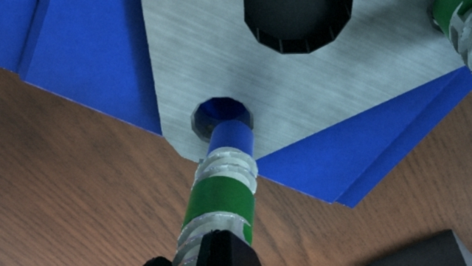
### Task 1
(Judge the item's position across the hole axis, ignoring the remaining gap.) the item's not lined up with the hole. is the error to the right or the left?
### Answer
to the right
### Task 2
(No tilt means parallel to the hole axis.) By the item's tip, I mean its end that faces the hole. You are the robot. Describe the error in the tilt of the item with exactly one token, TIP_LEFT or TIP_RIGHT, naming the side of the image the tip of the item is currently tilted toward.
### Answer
TIP_RIGHT
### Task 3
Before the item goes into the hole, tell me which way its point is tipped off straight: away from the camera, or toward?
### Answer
Away
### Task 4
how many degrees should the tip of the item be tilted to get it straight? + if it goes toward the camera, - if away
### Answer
+7°
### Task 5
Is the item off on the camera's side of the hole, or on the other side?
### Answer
the other side
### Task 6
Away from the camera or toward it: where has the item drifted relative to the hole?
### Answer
Away from it
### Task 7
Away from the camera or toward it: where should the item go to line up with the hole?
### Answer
Toward it
